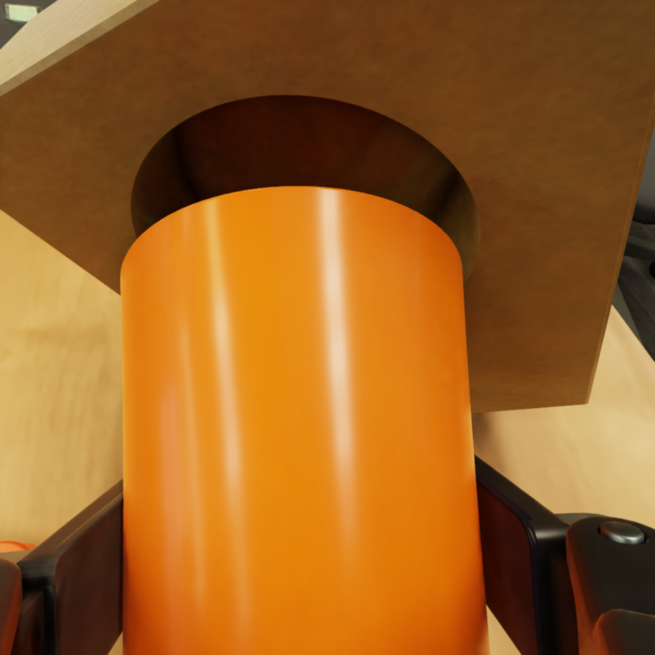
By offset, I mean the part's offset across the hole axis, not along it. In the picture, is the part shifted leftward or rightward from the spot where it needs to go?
It's shifted leftward.
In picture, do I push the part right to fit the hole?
Yes
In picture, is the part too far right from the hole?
No
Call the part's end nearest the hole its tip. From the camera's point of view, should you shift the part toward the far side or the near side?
The near side
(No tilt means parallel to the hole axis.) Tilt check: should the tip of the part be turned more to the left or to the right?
right
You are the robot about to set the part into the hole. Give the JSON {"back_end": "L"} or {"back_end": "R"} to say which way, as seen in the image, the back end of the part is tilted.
{"back_end": "R"}
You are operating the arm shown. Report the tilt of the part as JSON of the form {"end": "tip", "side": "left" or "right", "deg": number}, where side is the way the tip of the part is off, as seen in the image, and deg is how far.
{"end": "tip", "side": "left", "deg": 8}
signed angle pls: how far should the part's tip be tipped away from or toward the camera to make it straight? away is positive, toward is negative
+6°
